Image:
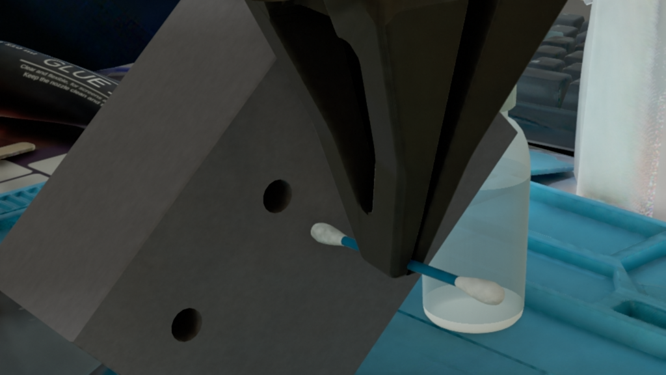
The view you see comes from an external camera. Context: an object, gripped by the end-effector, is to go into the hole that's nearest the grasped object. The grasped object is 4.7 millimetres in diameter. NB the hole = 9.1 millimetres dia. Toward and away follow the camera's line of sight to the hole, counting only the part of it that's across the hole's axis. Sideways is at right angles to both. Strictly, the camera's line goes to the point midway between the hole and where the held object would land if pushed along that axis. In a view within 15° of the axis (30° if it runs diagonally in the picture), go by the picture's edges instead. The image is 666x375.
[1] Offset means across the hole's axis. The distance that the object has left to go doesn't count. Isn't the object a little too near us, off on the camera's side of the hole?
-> Yes
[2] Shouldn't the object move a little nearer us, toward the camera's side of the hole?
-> No
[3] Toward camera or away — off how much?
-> 6.5 mm toward the camera.
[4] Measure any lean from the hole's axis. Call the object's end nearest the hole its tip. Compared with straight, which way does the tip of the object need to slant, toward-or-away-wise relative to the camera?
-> Toward the camera
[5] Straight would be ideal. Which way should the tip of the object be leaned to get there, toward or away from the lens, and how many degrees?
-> Toward the lens, 10°
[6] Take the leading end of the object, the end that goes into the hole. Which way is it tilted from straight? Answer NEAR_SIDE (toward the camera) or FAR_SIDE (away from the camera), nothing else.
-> FAR_SIDE
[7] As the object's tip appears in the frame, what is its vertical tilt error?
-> Tip tilted down
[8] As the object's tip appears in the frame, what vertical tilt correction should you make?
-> Tip tilted up
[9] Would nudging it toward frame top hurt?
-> No
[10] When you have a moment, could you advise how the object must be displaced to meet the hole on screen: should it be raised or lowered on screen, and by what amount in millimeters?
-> Raised, 3.6 mm
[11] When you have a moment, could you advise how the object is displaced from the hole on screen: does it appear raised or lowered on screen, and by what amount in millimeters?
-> Lowered, 3.6 mm
